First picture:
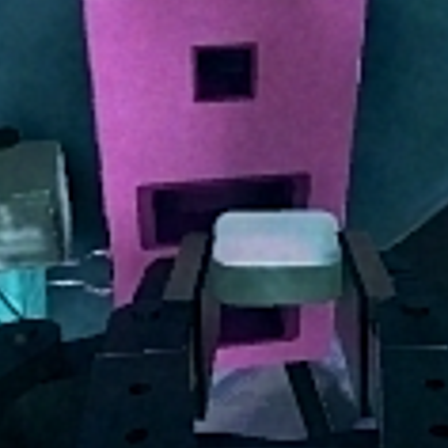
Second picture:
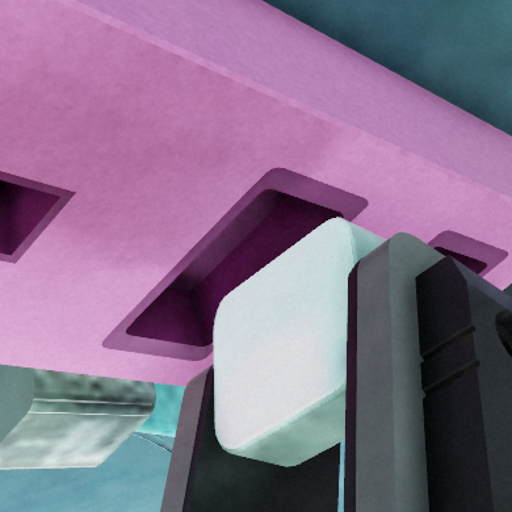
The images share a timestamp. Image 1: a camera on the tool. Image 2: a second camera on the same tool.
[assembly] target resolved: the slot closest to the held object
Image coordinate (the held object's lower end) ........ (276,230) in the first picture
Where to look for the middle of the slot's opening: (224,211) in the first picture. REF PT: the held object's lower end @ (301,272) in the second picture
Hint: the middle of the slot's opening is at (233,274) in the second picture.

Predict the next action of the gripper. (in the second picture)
Tilt the held object's back end 15 degrees right and 2 degrees away from the camera, pivoting on its leading end. Move the held object 8.7 mm left and 6.3 mm away from the camera. Then slide it straight in.
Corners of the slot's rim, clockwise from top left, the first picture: (151,189), (295,178), (292,231), (155,243)
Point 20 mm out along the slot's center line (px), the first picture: (236,271)
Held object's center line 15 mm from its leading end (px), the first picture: (276,266)
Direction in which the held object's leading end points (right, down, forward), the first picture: [0.03, -0.33, 0.94]
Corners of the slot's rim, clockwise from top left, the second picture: (265,186), (347,214), (206,347), (121,333)
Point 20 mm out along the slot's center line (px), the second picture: (275,400)
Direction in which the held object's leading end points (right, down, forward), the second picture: [-0.08, -0.74, 0.67]
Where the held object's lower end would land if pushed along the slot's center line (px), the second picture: (283,228)
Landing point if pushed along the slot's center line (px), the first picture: (270,209)
